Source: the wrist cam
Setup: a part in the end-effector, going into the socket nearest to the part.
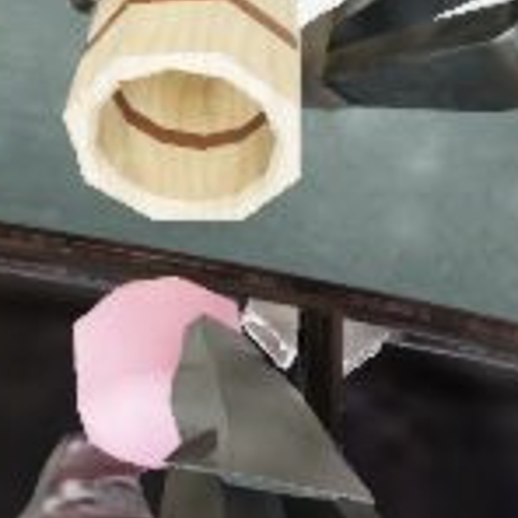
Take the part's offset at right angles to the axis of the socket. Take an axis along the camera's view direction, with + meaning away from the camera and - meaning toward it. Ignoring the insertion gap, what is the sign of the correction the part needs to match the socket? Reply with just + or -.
-
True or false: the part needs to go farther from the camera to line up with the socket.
False
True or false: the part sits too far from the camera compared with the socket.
True
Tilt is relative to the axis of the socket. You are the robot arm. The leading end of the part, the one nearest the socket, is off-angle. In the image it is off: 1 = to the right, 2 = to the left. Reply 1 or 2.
2
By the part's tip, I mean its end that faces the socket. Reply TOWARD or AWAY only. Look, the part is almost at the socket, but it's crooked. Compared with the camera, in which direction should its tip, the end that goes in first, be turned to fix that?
TOWARD
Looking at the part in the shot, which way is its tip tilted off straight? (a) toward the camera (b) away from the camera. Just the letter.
b
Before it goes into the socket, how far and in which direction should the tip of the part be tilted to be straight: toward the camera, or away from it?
3° toward the camera
